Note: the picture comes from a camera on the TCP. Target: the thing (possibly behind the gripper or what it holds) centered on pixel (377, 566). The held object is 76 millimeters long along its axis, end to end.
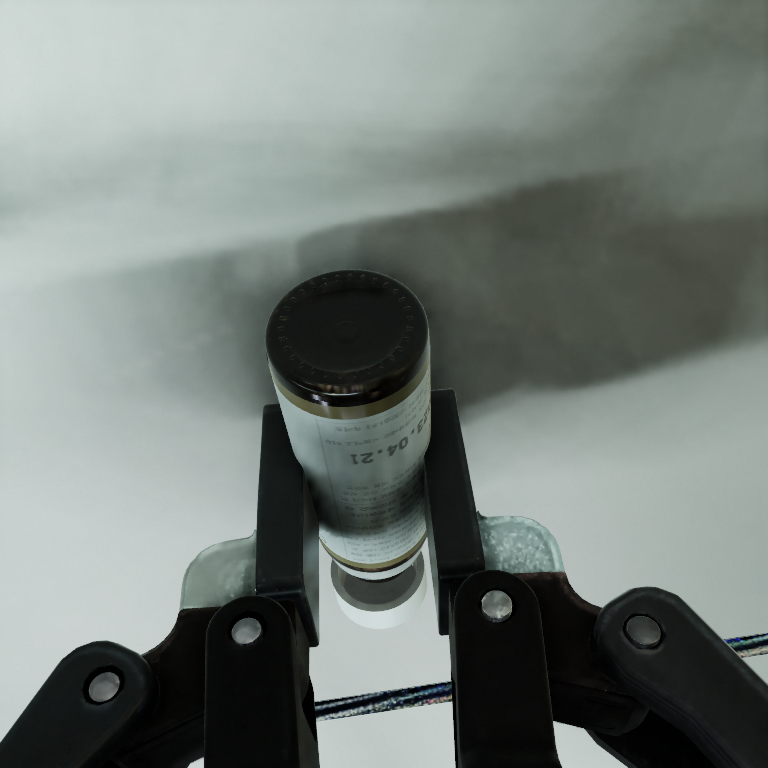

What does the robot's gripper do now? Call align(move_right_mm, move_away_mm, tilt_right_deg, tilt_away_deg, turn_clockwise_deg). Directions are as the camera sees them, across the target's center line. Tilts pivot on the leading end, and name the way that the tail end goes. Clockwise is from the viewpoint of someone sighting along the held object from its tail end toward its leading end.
align(-0.9, -1.5, -2, 5, 0)
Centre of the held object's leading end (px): (377, 548)
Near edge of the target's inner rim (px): (385, 603)
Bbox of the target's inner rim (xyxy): [338, 532, 416, 603]
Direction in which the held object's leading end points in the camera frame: [0.05, 0.59, 0.80]
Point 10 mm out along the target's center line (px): (372, 545)
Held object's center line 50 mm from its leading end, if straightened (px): (348, 408)
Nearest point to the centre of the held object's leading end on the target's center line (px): (374, 555)
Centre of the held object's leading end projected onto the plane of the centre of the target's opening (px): (380, 560)
